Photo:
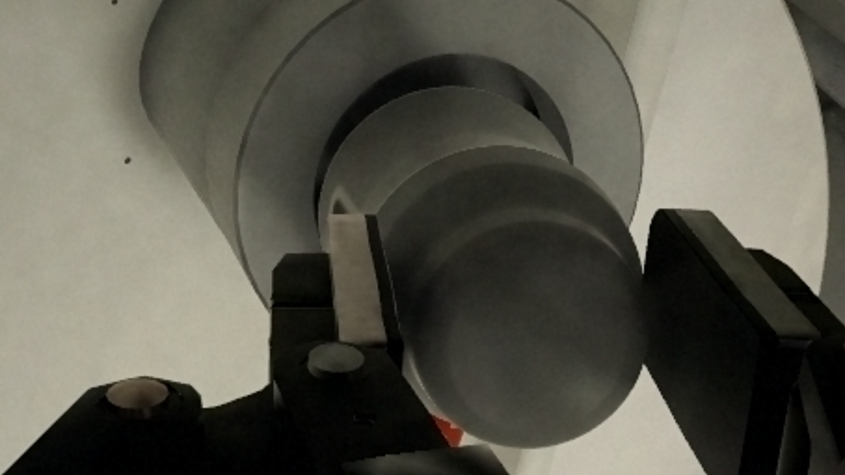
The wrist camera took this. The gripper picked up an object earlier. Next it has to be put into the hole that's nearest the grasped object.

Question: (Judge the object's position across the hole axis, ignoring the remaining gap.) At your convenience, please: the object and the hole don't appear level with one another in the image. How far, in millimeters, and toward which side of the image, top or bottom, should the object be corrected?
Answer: Toward the top, 2 mm
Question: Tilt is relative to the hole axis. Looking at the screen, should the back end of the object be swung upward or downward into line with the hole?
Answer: downward
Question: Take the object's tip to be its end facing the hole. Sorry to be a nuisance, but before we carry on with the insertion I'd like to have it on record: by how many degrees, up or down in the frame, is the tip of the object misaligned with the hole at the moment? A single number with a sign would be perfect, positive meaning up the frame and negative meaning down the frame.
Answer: -7°
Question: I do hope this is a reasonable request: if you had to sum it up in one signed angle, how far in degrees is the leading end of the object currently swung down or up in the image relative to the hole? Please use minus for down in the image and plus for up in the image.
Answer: -7°
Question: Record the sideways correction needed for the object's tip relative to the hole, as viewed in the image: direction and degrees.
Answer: Left, 12°
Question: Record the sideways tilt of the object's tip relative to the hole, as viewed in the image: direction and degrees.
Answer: Right, 12°
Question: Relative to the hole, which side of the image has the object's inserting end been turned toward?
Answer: Right
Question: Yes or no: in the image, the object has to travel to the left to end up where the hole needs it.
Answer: No
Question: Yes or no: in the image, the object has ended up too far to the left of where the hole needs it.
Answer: Yes
